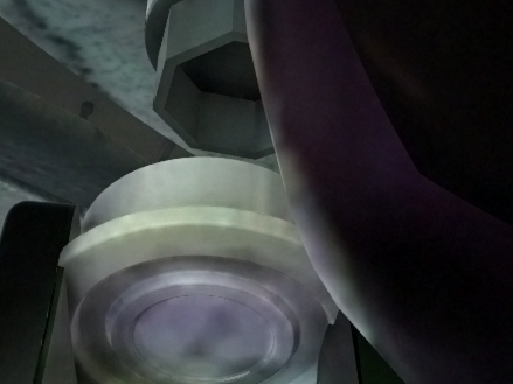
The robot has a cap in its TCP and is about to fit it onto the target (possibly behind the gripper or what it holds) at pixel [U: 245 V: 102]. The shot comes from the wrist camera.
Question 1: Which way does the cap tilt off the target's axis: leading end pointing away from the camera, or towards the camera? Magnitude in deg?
away, 13°
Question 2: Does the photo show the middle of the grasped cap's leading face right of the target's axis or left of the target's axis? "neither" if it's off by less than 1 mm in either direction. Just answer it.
left
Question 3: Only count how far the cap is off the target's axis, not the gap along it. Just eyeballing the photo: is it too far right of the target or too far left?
It's too far left.
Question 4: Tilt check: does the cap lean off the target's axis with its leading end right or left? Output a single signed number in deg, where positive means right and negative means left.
-1
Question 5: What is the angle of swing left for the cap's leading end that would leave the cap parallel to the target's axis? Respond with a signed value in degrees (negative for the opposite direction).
-1
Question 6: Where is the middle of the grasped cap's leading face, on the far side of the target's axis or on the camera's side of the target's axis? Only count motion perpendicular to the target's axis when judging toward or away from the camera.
far side
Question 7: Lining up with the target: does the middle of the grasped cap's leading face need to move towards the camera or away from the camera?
towards
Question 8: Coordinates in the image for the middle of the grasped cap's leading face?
[205, 252]
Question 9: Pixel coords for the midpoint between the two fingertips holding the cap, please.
[205, 262]
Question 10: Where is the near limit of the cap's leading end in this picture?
[206, 152]
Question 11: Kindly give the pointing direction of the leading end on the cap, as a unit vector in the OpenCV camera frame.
[0.05, -0.70, 0.71]
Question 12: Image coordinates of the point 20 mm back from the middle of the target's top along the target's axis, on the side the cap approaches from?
[242, 237]
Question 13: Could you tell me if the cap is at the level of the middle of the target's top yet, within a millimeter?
no
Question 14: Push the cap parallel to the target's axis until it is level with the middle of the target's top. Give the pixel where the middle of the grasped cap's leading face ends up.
[213, 110]
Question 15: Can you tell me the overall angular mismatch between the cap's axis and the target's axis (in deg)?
13°
